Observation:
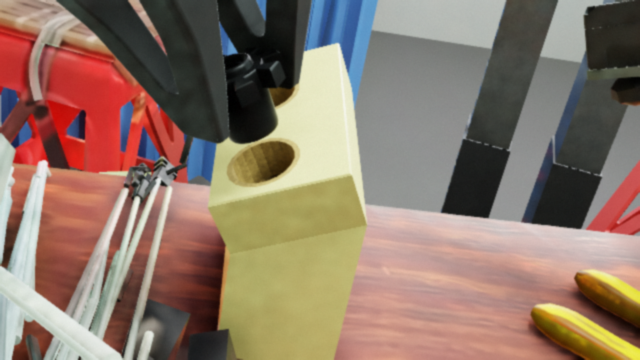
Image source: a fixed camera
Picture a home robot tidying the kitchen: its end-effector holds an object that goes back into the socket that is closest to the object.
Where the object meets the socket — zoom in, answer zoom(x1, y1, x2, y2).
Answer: zoom(180, 40, 380, 240)
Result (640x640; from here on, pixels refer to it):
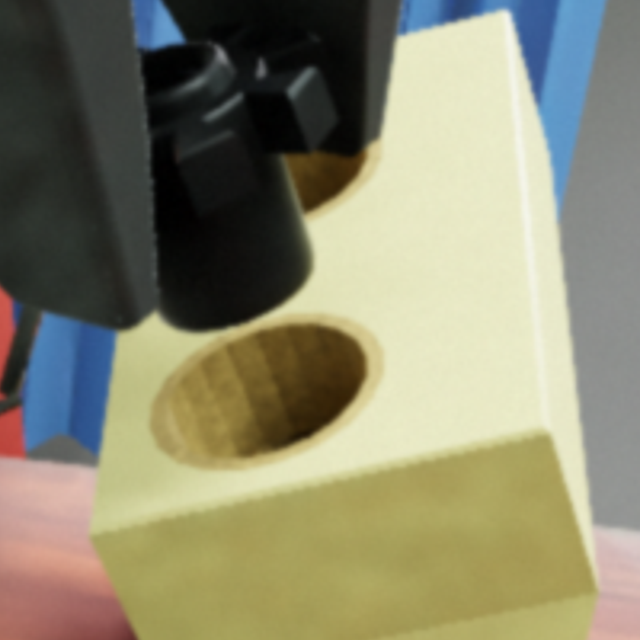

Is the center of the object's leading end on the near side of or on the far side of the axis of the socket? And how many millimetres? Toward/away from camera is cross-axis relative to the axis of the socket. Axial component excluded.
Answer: 4.0 mm to the near side

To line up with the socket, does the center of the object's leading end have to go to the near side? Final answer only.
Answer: No

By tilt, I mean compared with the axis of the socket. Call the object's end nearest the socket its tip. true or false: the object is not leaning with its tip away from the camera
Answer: true
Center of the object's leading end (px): (239, 292)
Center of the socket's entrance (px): (266, 389)
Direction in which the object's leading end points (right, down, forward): [0.30, 0.81, 0.50]
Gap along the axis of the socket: 12.5 mm
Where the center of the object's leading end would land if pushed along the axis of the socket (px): (285, 410)
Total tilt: 8°
